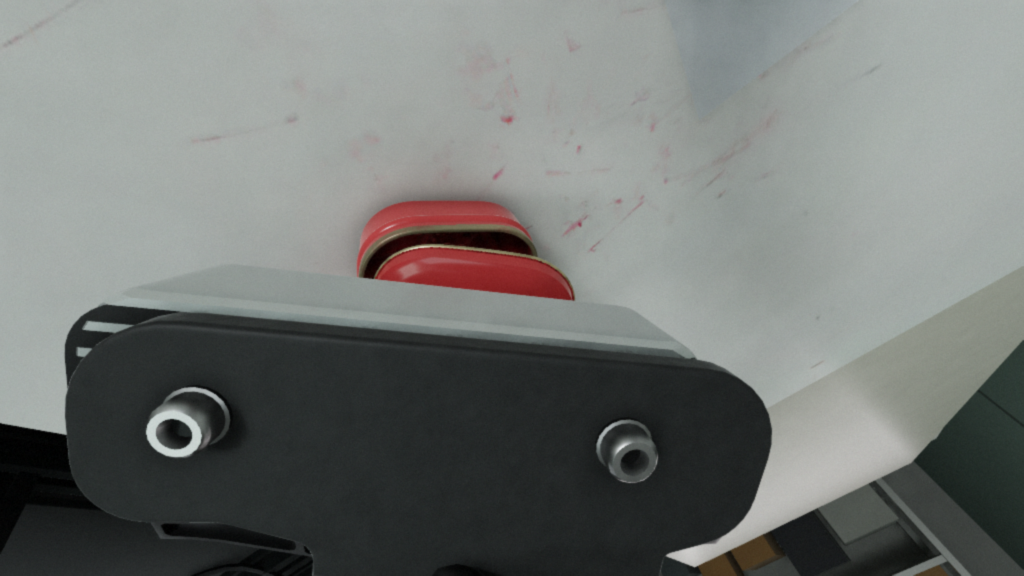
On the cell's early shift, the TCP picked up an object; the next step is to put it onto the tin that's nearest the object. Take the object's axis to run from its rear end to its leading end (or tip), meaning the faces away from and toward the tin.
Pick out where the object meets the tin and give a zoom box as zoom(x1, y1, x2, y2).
zoom(320, 100, 730, 510)
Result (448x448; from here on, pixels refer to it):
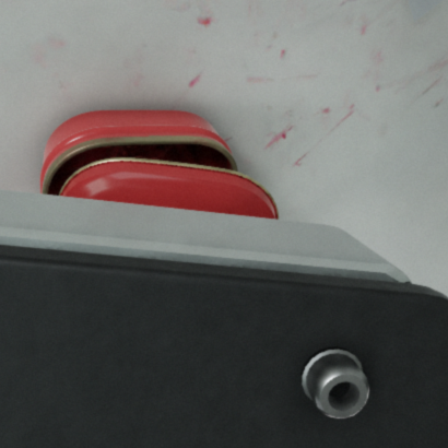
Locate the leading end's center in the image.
(160, 287)
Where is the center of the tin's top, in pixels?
(139, 257)
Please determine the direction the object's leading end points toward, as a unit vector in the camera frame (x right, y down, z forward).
[-0.03, -0.63, 0.78]
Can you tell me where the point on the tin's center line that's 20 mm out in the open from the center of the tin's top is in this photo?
(148, 291)
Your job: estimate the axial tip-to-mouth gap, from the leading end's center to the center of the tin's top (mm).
19 mm
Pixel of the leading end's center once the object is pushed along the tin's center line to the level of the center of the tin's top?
(152, 256)
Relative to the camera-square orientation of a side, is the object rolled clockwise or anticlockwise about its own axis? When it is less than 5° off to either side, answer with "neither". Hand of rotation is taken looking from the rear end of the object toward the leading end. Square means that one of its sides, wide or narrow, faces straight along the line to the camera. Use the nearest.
neither
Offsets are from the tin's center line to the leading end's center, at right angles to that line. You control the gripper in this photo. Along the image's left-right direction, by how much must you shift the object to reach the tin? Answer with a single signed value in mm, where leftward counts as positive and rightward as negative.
+6 mm
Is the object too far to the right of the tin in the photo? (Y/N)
Y
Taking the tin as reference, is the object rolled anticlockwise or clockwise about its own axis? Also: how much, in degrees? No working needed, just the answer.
0°
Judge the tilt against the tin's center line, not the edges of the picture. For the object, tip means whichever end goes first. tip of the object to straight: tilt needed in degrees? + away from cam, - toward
-6°
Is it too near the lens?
No
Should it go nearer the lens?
Yes
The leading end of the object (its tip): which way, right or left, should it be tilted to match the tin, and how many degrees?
Left, 15°
